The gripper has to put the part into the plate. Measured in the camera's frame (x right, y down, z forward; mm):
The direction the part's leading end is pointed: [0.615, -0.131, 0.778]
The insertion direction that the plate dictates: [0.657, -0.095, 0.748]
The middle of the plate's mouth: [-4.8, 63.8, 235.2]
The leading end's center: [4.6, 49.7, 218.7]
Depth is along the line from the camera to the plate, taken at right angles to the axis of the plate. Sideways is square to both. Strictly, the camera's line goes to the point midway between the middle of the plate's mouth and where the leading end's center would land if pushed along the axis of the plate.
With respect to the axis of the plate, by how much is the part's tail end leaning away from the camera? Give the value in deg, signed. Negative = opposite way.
-2

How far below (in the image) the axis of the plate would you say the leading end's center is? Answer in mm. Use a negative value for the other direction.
-5.3

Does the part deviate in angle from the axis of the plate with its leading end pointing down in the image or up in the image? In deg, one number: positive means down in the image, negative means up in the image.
-3

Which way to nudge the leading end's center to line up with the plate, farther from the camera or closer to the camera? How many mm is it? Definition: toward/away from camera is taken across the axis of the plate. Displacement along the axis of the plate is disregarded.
22.5 mm farther
